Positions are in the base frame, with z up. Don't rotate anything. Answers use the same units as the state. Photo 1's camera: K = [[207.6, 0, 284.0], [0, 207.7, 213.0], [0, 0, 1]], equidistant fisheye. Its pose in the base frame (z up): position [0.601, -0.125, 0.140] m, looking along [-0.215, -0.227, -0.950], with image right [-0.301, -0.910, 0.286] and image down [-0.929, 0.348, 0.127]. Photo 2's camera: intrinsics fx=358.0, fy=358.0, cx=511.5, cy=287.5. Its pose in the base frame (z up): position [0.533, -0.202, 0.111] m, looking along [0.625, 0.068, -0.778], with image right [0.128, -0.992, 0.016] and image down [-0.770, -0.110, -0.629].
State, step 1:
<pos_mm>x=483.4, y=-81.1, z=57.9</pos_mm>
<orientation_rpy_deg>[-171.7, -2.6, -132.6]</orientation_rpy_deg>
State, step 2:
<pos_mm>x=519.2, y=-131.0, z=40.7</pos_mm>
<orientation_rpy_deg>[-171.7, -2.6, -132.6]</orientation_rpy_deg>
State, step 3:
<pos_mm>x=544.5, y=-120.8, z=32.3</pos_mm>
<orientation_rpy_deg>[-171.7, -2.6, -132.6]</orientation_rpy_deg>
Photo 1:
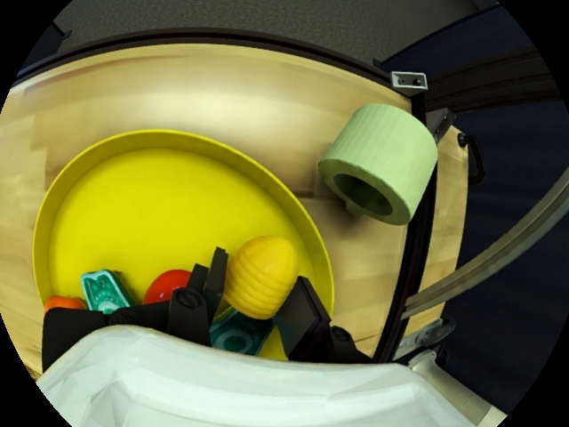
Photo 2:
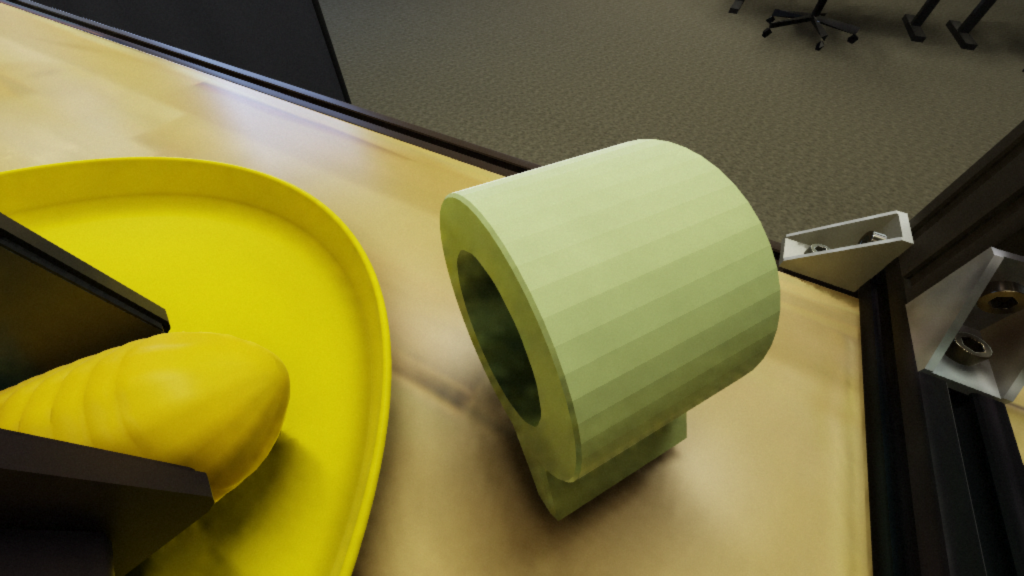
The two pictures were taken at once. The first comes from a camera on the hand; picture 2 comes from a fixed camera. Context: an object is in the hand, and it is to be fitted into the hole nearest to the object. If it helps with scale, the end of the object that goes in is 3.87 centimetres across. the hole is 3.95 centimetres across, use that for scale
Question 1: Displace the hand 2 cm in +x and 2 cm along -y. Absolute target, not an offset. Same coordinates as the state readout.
x=564.5, y=-140.8, z=32.3
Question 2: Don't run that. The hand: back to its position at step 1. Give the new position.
x=483.4, y=-81.1, z=57.9
